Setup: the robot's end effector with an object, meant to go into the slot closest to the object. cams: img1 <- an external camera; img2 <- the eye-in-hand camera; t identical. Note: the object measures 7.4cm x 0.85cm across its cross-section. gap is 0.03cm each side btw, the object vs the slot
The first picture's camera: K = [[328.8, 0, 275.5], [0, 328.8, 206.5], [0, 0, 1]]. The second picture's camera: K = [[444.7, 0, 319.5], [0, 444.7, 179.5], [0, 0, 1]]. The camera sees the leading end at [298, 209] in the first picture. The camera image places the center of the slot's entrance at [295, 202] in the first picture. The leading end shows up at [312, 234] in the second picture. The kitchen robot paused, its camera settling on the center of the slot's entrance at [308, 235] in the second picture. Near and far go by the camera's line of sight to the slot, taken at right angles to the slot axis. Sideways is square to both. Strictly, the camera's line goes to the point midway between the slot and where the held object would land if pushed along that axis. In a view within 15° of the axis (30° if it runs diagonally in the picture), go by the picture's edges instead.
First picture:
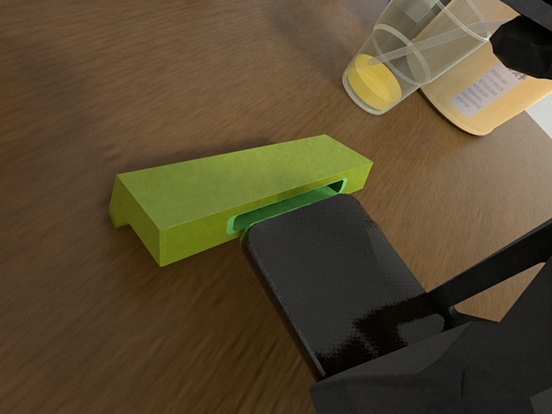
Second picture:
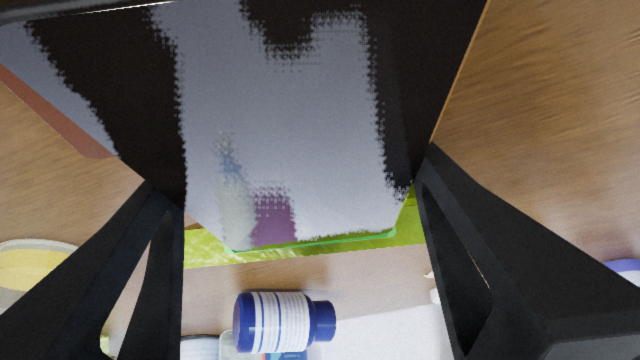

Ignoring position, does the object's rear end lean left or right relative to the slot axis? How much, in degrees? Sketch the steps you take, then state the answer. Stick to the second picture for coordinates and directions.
Leading end at [312, 234]
50 mm back along its center line: [301, 202]
If it were straight, that would be at [303, 255]
The difference has a component of 2.0 px left
At about 2.86 px/mm, that's 2.0 / 2.86 = 0.7 mm
Its rear end leans asin(0.7 / 50) = 1° that way, so its leading end points right
=> 1° left
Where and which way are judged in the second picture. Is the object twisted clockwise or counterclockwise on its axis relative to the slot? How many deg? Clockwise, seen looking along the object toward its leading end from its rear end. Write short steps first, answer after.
Across its leading end, its midline runs from [241, 243] to [383, 225]
Matched to the slot, that would run from [240, 242] to [383, 227]
So it's rolled about 1° counterclockwise
=> 1° counterclockwise
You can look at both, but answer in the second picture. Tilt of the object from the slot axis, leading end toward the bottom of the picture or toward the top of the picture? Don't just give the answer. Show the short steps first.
Leading end at [312, 234]
50 mm back along its center line: [301, 202]
If it were straight, that would be at [303, 255]
The difference has a component of 51.8 px toward the top of the picture
At about 2.86 px/mm, that's 51.8 / 2.86 = 18.1 mm
Its rear end leans asin(18.1 / 50) = 21° that way, so its leading end points toward the bottom of the picture
=> down
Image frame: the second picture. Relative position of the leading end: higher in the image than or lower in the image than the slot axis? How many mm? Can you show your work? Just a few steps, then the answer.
Leading end at [312, 234], slot at [308, 235]
Gap along the axis ≈ 4.3 mm
Pushed straight in, it lands at [312, 233]
Its miss has a component of 2.1 px toward the top of the picture
Scale that way ≈ 2.13 px/mm
Offset = 2.1 / 2.13 = 1.0 mm
=> 1.0 mm higher
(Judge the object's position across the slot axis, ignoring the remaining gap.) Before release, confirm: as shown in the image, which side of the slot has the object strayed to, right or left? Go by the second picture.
Right
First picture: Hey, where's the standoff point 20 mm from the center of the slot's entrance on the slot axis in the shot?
[324, 225]
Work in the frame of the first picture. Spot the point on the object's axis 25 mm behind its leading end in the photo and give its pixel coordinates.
[326, 253]
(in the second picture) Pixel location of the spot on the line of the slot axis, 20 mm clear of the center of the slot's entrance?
[305, 242]
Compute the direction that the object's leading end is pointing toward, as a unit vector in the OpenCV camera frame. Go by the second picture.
[0.06, 0.34, 0.94]
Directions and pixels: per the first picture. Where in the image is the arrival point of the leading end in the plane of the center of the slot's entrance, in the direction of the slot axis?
[292, 204]
